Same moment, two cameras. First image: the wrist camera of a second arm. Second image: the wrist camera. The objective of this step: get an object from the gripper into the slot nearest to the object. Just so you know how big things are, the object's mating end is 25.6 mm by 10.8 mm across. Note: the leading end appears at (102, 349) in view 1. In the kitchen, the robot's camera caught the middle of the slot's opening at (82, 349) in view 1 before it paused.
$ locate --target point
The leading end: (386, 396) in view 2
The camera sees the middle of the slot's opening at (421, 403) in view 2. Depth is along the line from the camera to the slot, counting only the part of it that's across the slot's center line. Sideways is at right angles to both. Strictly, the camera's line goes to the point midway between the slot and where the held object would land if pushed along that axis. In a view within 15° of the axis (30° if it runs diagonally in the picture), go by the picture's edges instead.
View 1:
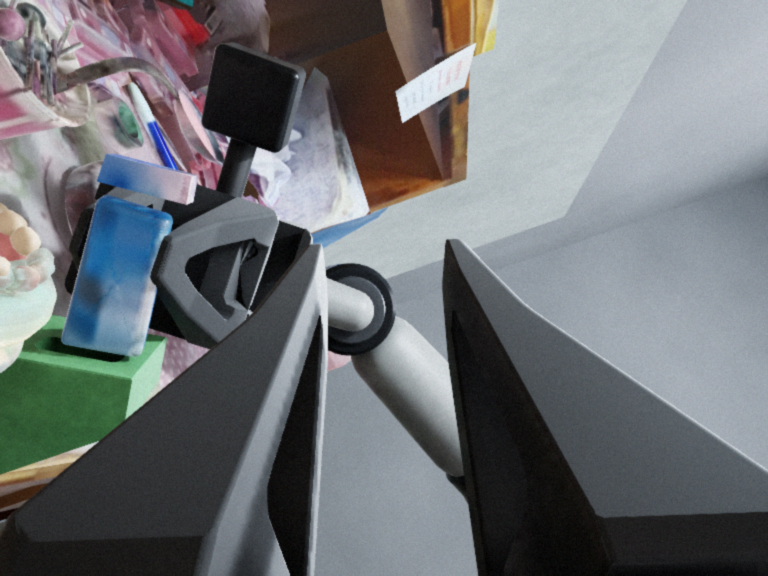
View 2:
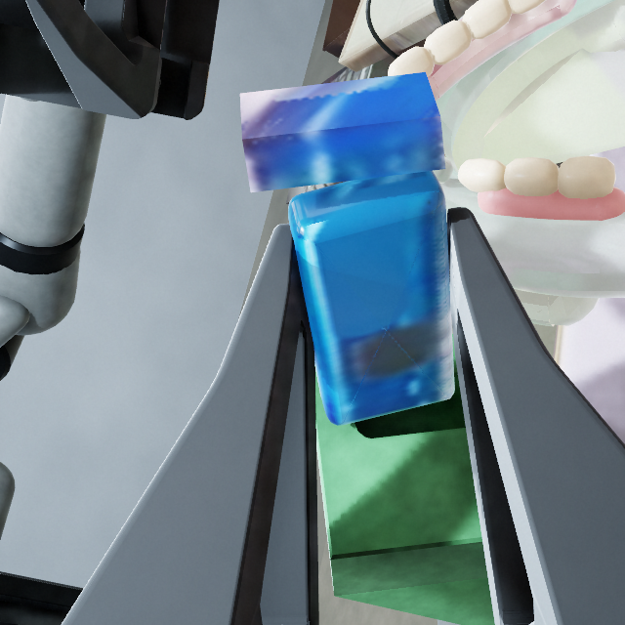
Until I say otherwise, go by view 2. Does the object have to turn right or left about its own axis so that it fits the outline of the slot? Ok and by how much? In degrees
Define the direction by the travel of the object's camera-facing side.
left, 7 deg

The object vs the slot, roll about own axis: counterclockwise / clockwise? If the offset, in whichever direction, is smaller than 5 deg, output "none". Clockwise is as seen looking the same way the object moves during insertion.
counterclockwise

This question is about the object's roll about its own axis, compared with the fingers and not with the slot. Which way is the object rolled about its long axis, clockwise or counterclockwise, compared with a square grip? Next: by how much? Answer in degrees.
counterclockwise, 13 deg

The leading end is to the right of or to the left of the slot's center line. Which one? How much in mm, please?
left, 7 mm

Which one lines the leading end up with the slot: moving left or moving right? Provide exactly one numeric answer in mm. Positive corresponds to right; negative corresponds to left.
7

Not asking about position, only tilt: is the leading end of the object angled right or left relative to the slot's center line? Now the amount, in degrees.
right, 1 deg

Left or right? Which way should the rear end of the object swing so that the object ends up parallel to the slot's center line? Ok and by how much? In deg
right, 1 deg
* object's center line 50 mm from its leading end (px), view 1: (129, 206)
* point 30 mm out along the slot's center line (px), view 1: (95, 265)
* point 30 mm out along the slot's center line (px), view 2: (432, 306)
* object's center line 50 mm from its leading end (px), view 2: (385, 206)
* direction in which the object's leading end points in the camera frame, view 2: [0.08, 0.64, 0.76]
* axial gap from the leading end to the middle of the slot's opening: 2 mm
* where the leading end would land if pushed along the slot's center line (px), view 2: (386, 402)
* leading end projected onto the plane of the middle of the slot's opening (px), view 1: (101, 354)
